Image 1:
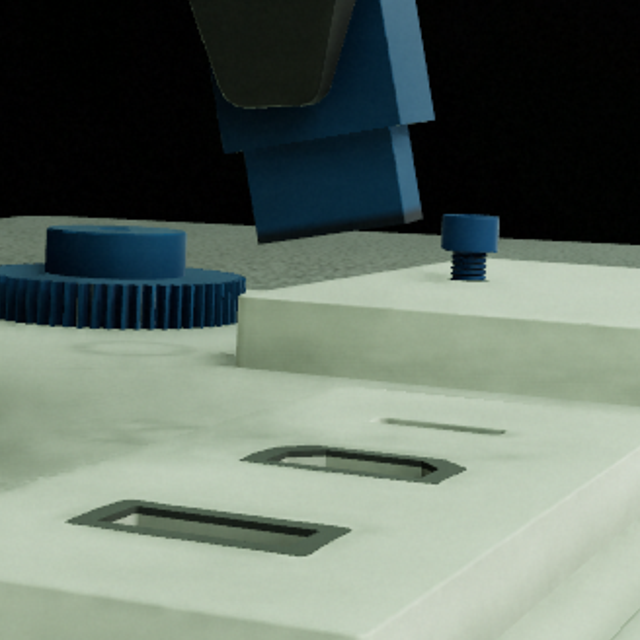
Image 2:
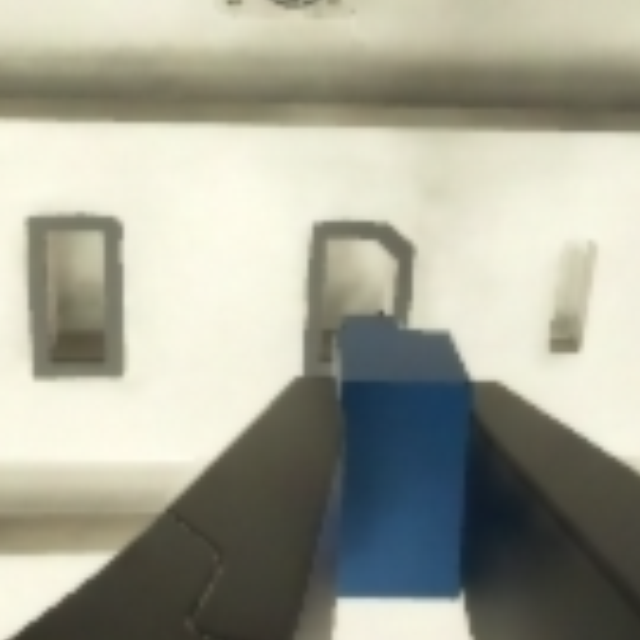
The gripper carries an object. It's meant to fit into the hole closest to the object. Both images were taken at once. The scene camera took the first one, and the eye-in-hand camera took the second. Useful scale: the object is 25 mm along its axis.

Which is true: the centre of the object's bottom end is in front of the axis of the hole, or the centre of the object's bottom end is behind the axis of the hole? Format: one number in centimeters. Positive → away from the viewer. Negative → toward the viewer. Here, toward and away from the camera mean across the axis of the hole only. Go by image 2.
-0.24
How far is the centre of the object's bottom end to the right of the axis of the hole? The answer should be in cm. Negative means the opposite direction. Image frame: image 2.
-0.02
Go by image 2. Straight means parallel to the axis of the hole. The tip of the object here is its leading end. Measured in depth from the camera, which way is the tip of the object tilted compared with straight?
Away from the camera
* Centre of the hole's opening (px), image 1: (357, 461)
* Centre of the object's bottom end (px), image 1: (345, 230)
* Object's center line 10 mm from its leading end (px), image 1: (330, 141)
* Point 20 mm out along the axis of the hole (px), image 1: (365, 281)
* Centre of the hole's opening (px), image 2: (358, 301)
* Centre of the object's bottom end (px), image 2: (379, 390)
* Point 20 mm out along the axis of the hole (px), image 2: (379, 381)
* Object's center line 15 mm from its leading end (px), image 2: (391, 445)
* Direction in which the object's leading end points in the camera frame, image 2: [-0.02, -0.21, 0.98]
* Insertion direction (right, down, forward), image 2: [-0.09, -0.39, 0.92]
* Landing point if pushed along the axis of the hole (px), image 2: (353, 286)
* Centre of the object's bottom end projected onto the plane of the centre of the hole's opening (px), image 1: (336, 460)
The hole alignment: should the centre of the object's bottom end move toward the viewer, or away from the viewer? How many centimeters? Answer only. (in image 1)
0.01 cm toward
